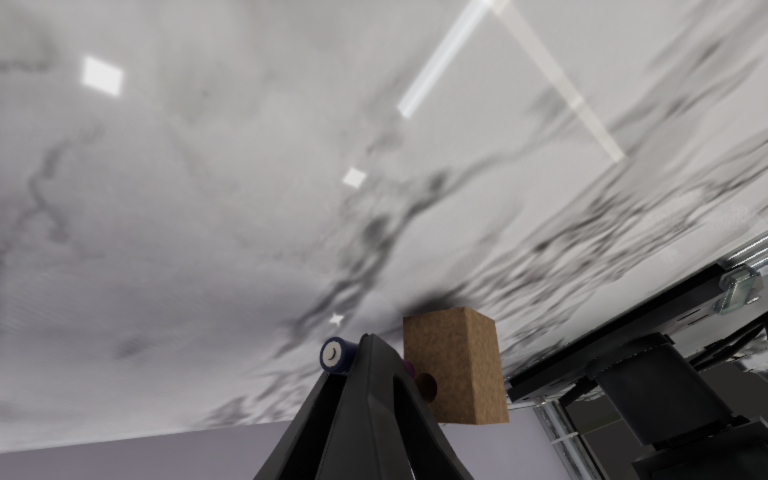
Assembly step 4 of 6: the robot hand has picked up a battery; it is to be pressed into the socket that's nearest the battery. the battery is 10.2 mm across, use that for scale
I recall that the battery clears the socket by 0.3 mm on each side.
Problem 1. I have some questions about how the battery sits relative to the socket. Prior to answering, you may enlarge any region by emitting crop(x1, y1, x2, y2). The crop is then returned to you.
crop(350, 320, 450, 420)
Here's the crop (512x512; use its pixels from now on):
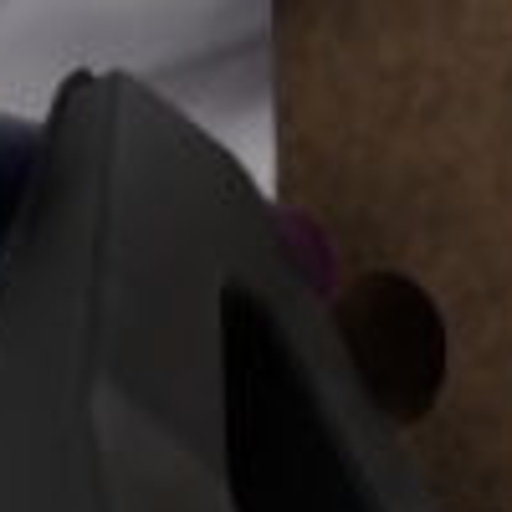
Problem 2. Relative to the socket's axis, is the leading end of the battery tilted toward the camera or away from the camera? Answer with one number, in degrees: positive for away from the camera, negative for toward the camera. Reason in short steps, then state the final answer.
If it were straight, the battery would be seen about 36° from end-on
It's seen about 31° from end-on
Its tail end leans 36 - 31 = 5° toward the camera, so its leading end points away from the camera
So: 5
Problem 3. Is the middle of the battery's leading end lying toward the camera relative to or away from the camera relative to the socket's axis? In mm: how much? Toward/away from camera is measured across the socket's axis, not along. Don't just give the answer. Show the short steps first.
Leading end at [280, 275], socket at [382, 349]
Gap along the axis ≈ 2.7 mm
Pushed straight in, it lands at [300, 278]
Its miss has a component of 85.2 px away from the camera
Scale that way ≈ 11.14 px/mm
Offset = 85.2 / 11.14 = 7.6 mm
So: 7.6 mm away
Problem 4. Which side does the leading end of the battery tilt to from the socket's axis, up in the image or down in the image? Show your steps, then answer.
Leading end at [280, 275]
30 mm back along its center line: [43, 210]
If it were straight, that would be at [5, 240]
The difference has a component of 32.7 px up in the image
At about 16.99 px/mm, that's 32.7 / 16.99 = 1.9 mm
Its tail end leans asin(1.9 / 30) = 4° that way, so its leading end points down in the image
So: down
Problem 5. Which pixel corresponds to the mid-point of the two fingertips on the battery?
[74, 182]
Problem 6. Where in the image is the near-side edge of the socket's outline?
[446, 357]
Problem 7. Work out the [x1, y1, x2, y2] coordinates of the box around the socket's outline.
[320, 269, 446, 432]
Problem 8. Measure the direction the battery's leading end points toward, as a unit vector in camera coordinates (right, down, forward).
[0.54, 0.44, 0.72]
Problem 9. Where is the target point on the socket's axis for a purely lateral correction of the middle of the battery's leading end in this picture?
[361, 347]
